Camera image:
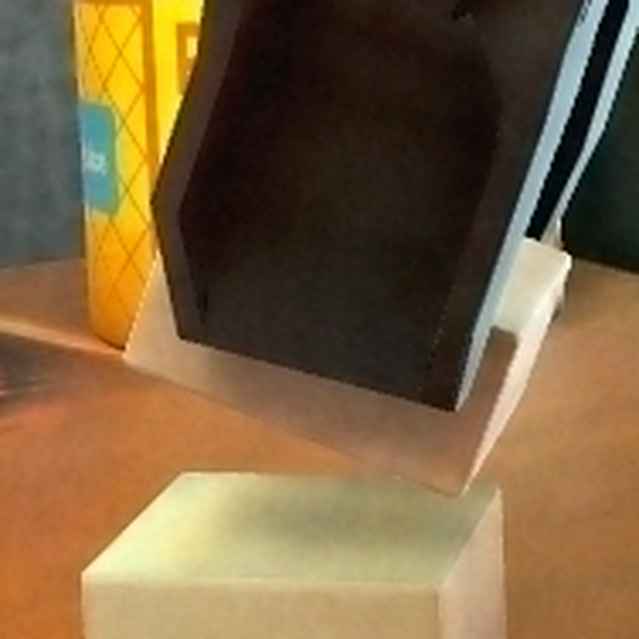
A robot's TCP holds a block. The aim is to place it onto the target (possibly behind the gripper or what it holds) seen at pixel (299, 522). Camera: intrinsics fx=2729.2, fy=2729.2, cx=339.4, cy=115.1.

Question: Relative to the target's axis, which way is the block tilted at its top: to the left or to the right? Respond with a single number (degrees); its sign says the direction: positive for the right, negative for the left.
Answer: +21
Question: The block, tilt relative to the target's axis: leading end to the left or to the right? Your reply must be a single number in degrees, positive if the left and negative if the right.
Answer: +21
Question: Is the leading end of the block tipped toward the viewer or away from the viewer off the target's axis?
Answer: away
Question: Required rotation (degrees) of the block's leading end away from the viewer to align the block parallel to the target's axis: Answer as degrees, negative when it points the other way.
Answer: -5
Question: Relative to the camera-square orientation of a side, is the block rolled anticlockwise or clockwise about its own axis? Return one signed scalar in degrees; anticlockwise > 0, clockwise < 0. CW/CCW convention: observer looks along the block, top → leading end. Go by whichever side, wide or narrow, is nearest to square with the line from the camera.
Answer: -7
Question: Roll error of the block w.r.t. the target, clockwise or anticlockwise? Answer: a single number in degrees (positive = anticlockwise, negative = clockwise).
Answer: +1
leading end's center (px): (329, 385)
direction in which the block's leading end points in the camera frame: [-0.32, 0.92, 0.22]
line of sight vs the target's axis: 73 degrees
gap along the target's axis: 11.4 mm
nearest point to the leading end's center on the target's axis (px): (293, 391)
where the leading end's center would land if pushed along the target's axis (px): (335, 515)
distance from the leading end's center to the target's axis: 3.5 mm
